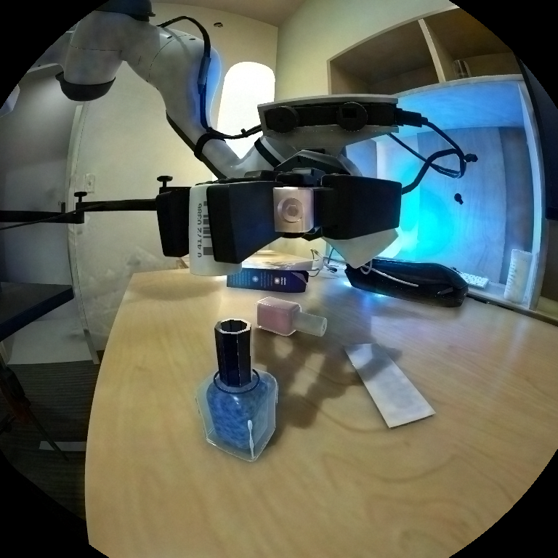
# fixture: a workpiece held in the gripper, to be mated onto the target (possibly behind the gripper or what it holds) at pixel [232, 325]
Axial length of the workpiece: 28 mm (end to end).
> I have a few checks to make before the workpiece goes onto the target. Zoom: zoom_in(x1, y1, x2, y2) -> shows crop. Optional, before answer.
zoom_in(170, 240, 290, 360)
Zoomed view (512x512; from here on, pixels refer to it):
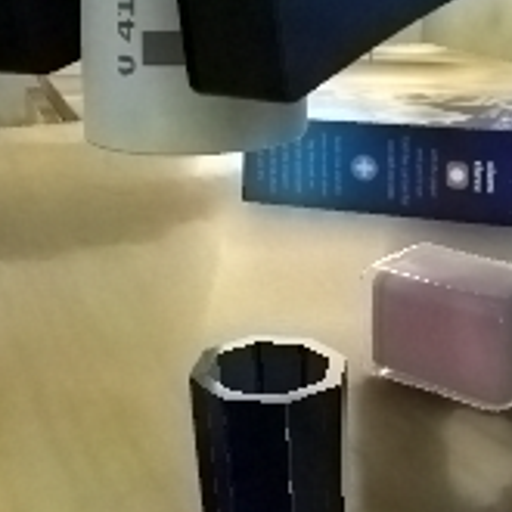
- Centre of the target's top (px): x=268, y=367
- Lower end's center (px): x=195, y=131
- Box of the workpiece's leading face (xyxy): [84, 110, 307, 158]
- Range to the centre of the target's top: 8.2 cm
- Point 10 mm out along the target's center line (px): x=264, y=255
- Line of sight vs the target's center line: 65°
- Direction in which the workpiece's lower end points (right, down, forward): [-0.03, 0.97, 0.24]
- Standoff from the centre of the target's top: 20.1 mm
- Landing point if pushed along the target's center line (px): x=207, y=364

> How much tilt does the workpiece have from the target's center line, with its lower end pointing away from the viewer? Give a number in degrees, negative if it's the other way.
+1

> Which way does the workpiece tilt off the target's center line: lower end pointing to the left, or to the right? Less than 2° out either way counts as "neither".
neither

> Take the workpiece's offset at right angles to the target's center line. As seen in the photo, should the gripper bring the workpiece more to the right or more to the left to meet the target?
It should bring it more to the right.
